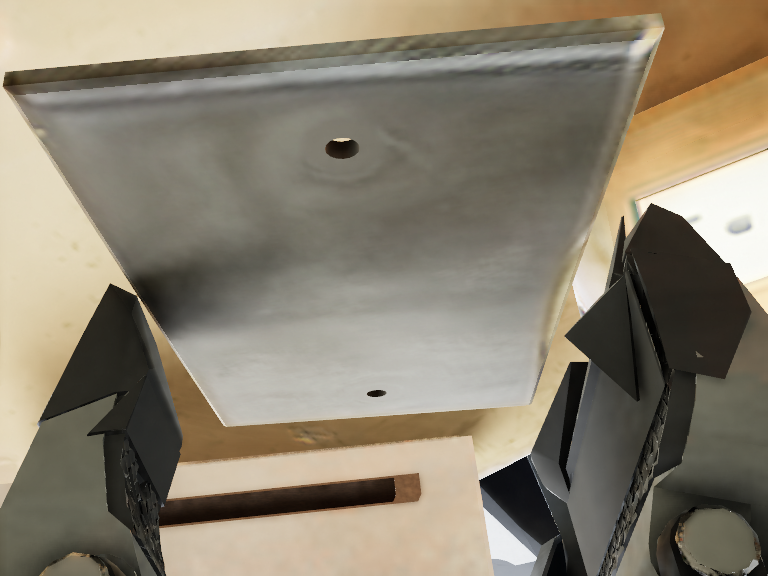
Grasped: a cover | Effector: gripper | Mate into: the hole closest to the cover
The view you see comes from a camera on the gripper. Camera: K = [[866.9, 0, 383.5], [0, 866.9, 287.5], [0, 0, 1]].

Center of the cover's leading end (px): (377, 411)
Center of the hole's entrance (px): (254, 504)
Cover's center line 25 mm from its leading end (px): (372, 368)
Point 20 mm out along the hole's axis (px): (239, 473)
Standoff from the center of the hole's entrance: 37.2 mm
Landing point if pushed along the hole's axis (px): (385, 477)
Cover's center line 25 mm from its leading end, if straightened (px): (370, 354)
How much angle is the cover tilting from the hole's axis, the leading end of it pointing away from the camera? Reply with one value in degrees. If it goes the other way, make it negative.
7
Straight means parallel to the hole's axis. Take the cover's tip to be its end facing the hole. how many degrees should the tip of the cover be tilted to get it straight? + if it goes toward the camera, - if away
+7°
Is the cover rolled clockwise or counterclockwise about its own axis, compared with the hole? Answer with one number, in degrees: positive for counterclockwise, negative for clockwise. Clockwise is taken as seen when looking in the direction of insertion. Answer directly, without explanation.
-2
